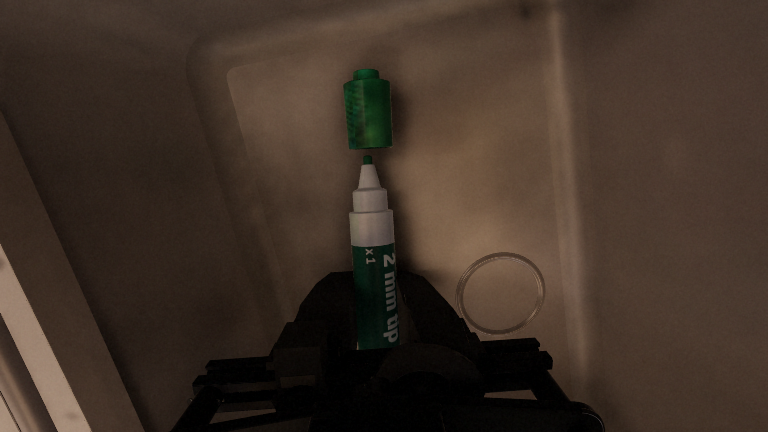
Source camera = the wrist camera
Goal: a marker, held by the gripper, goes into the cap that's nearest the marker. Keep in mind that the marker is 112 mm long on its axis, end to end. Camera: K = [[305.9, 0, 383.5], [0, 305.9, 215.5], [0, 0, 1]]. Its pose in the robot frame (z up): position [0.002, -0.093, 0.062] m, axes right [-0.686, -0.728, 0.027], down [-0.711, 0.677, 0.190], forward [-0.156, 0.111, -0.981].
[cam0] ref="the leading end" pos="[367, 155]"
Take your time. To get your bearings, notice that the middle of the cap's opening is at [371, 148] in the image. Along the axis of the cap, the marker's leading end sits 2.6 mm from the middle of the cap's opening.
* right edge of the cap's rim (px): [389, 147]
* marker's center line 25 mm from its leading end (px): [371, 219]
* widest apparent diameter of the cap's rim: 37 px
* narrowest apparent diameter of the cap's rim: 1 px
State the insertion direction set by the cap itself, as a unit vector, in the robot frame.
[0.77, -0.64, 0.00]
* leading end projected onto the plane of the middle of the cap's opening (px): [366, 148]
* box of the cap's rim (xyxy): [352, 147, 389, 149]
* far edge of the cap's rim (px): [371, 148]
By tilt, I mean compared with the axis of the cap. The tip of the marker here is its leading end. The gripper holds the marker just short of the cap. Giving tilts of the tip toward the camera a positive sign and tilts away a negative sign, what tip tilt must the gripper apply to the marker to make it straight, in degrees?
+6.6°
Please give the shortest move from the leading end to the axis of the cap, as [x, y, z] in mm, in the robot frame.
[-1.1, -1.3, 2.8]
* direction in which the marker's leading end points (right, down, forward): [-0.06, -1.00, -0.08]
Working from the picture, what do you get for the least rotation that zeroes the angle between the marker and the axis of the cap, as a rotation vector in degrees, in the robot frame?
[-4, -5, 0]
